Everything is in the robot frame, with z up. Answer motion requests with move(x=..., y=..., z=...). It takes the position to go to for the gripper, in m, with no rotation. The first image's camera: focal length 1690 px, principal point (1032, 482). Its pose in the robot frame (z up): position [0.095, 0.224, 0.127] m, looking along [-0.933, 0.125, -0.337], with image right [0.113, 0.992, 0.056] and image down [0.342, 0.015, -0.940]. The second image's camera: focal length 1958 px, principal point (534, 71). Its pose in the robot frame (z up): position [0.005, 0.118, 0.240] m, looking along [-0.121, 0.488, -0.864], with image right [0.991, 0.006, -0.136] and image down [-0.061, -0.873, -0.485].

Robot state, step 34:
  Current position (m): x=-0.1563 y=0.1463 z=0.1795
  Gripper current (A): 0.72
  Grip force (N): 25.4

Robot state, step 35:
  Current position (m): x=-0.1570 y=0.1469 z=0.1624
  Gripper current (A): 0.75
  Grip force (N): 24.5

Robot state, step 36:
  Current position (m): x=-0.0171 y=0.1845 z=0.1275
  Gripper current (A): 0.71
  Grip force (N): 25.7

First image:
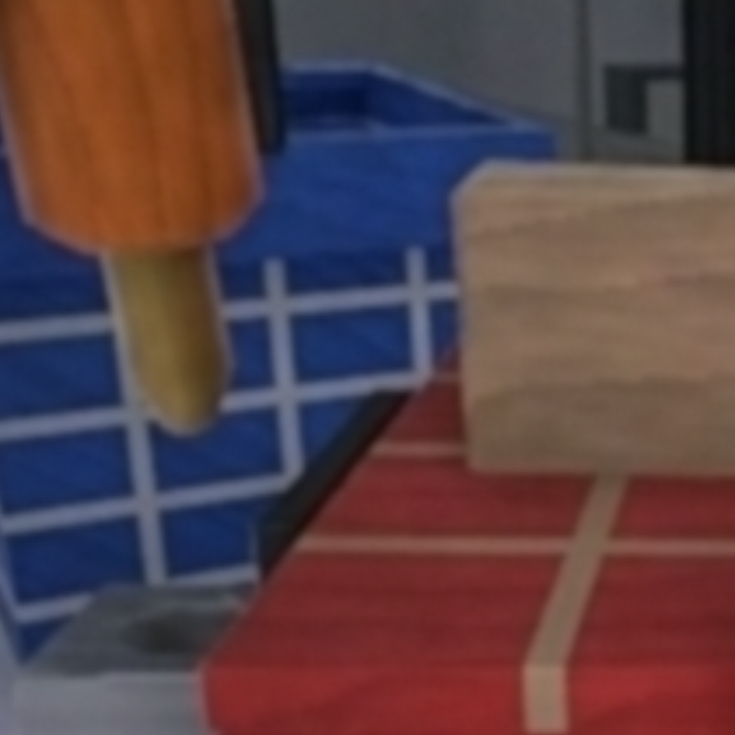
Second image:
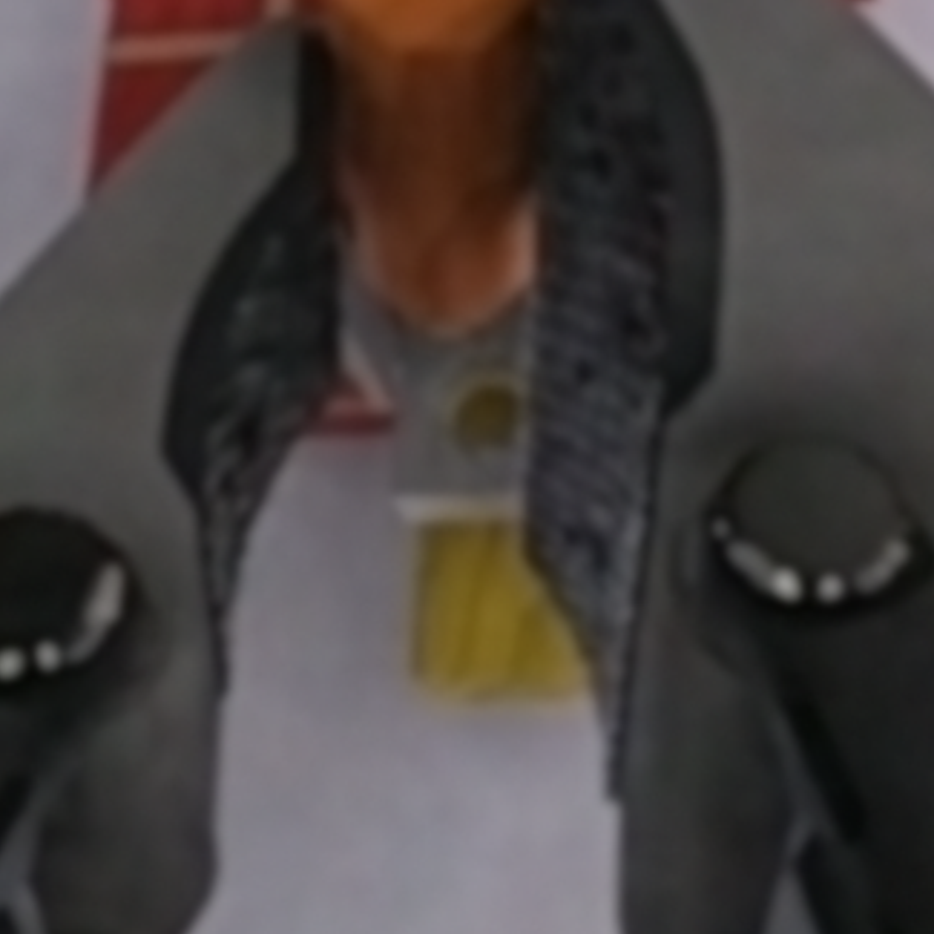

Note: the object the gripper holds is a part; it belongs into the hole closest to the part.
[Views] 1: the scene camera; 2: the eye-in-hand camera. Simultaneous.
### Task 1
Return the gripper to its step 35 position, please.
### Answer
move(x=-0.1570, y=0.1469, z=0.1624)
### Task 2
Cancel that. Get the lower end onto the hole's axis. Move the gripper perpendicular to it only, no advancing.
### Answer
move(x=-0.0168, y=0.1828, z=0.1275)
